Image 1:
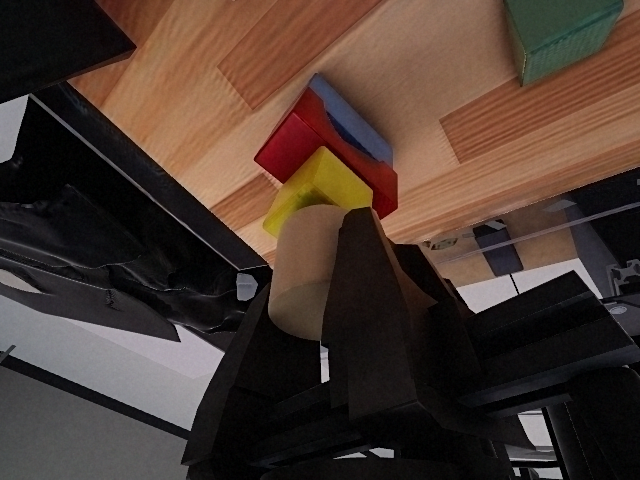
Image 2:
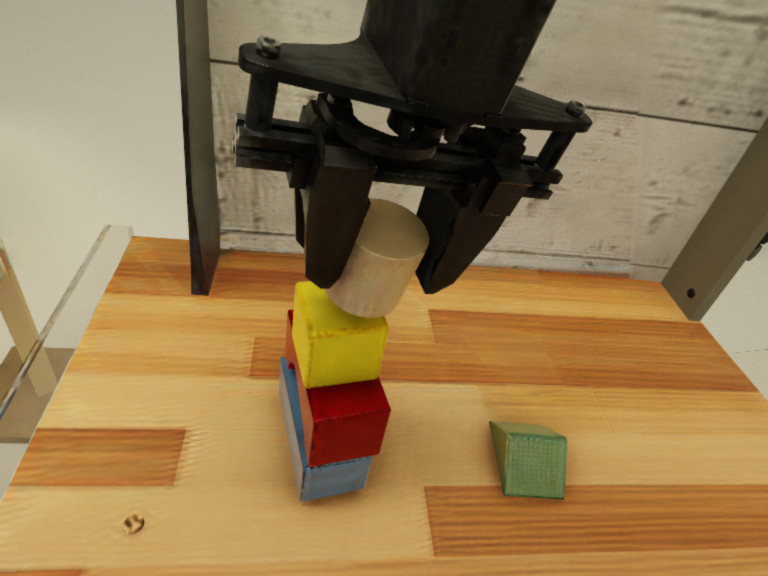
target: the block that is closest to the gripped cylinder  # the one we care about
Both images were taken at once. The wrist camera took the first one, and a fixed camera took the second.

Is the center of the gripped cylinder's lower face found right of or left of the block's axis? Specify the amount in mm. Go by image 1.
Right, 3.8 mm
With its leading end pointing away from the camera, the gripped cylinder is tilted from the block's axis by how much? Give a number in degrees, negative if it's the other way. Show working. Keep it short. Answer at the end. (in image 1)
Leading end at [322, 239]
20 mm back along its center line: [323, 287]
If it were straight, that would be at [310, 287]
The difference has a component of 2.1 px towards the camera
At about 2.11 px/mm, that's 2.1 / 2.11 = 1.0 mm
Its rear end leans asin(1.0 / 20) = 3° that way, so its leading end points away from the camera
Answer: +3
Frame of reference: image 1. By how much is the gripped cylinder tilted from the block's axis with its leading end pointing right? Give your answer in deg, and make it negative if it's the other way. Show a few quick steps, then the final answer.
Leading end at [322, 239]
20 mm back along its center line: [323, 287]
If it were straight, that would be at [310, 287]
The difference has a component of 12.9 px right
At about 3.55 px/mm, that's 12.9 / 3.55 = 3.6 mm
Its rear end leans asin(3.6 / 20) = 10° that way, so its leading end points left
Answer: -10
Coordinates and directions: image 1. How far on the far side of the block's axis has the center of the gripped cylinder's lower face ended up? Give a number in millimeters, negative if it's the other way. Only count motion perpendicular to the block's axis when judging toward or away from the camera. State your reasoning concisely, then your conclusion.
Image 1: leading end at [322, 239], block at [312, 233]
Image 2: leading end at [361, 287], block at [340, 302]
Let g be the gap along the axis, d the offset away from image 1's camera, and s the offset to the right in image 1
s ≈ 3.8 mm
In image 1 it looks 0.9 mm out along the axis: 0.7 g + 0.72 d - 0.02 s = 0.9
In image 2 it looks 6.5 mm out along the axis: 0.74 g - 0.49 d - 0.45 s = 6.5
Solving: g = 7.3 mm, d = -5.7 mm
Answer: -5.7
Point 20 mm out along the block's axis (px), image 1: [299, 275]
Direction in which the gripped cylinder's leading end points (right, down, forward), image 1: [-0.01, -0.69, 0.73]
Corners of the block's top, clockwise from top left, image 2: [294, 280], [367, 274], [390, 326], [310, 335]
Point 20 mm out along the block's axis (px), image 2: [346, 259]
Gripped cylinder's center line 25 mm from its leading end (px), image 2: [383, 235]
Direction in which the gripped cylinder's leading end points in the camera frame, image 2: [-0.31, 0.66, 0.68]
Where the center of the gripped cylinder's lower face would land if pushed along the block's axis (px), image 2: [359, 302]
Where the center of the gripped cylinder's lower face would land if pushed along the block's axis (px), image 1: [326, 224]
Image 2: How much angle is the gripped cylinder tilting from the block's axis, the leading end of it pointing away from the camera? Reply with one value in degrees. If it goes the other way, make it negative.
+5
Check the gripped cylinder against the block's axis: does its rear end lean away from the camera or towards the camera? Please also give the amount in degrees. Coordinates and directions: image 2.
Towards, 5°
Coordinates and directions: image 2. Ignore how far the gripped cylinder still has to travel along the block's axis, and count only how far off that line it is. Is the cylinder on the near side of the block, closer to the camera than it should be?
No
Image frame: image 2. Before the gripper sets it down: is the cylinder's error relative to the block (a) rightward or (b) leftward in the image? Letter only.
a
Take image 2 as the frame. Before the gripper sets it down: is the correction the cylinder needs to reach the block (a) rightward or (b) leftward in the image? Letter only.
b
